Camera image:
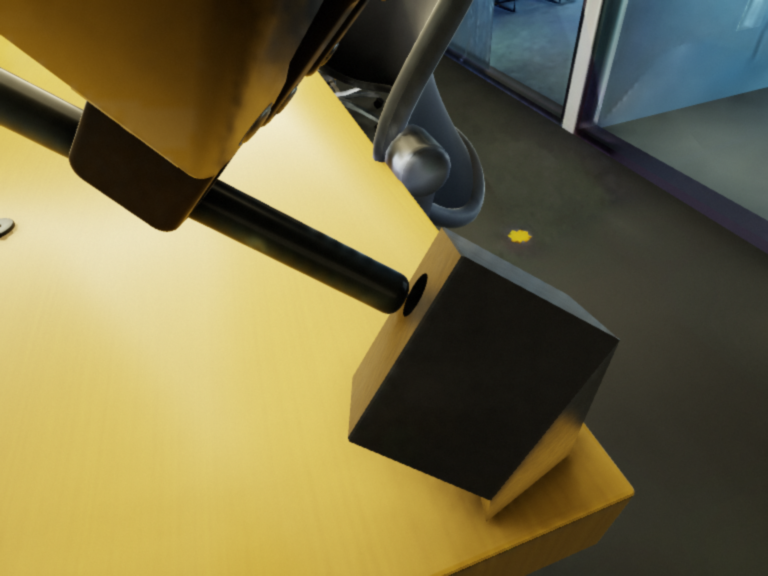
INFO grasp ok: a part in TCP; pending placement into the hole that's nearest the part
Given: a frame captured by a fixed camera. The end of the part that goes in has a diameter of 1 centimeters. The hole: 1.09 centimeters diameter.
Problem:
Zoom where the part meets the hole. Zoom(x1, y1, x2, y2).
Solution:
zoom(290, 170, 510, 390)
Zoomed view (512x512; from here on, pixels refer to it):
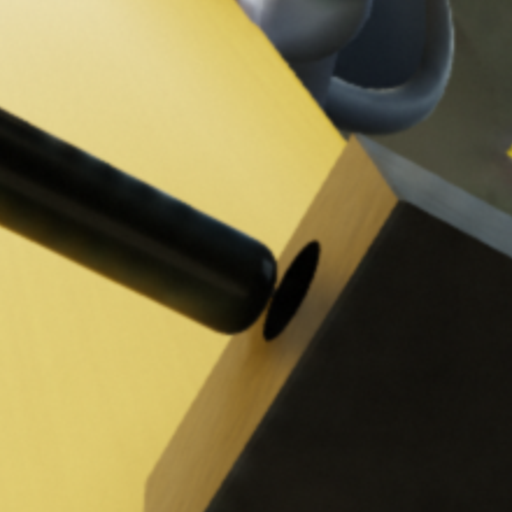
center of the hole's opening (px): (291, 290)
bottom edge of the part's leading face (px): (242, 340)
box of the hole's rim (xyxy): [263, 240, 320, 341]
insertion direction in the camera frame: [0.88, 0.44, 0.19]
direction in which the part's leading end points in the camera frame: [0.88, 0.44, 0.20]
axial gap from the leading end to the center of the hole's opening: 1.4 mm
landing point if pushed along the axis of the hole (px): (275, 305)
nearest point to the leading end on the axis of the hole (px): (278, 284)
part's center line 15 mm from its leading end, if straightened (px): (128, 231)

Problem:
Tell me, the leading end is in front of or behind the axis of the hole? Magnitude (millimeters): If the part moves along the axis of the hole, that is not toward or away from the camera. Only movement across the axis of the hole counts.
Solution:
2.6 mm behind

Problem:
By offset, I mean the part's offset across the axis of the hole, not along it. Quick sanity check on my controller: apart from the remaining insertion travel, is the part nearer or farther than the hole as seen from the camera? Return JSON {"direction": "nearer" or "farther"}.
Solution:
{"direction": "farther"}
